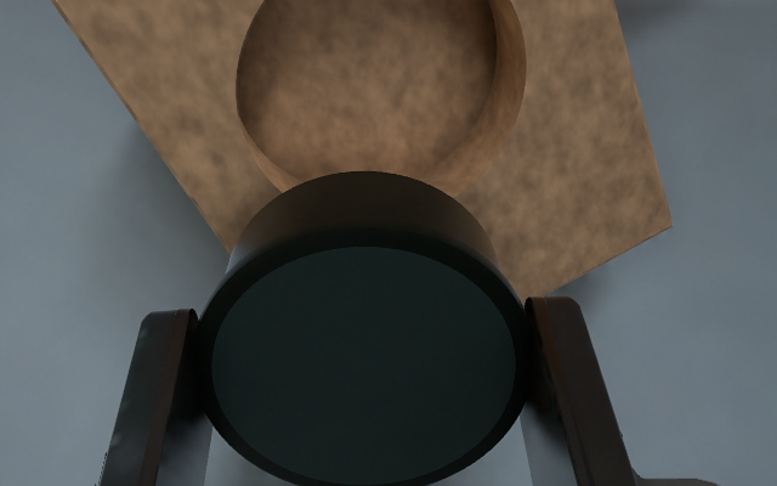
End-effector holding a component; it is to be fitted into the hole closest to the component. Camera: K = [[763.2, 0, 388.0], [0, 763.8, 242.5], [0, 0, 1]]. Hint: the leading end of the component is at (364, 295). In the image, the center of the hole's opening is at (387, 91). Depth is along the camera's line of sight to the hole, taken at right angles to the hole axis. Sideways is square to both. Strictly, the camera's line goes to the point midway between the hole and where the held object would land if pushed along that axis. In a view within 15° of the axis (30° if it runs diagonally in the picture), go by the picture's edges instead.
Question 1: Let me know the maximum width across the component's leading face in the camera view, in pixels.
275
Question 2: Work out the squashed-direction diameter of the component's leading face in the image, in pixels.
229
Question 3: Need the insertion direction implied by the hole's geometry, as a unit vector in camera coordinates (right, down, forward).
[-0.26, -0.48, 0.84]
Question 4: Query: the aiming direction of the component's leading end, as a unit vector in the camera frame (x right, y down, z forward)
[-0.03, -0.50, 0.87]
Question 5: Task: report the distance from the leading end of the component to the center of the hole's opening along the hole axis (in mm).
7.0
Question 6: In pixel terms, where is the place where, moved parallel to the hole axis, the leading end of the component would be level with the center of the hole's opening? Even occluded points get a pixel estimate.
(354, 273)
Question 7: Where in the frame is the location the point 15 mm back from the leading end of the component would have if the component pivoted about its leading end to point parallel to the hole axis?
(388, 352)
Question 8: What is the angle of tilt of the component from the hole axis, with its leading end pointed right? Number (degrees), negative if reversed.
12
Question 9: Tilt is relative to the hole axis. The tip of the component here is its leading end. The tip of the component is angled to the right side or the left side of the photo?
It is angled to the right side.
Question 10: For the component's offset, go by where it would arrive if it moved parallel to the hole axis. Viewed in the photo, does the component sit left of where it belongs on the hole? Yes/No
Yes
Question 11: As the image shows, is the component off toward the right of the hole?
No
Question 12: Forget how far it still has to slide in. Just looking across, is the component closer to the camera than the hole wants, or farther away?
farther away
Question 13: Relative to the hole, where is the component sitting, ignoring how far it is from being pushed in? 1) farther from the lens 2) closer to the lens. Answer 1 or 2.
1
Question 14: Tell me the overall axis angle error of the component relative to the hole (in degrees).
13
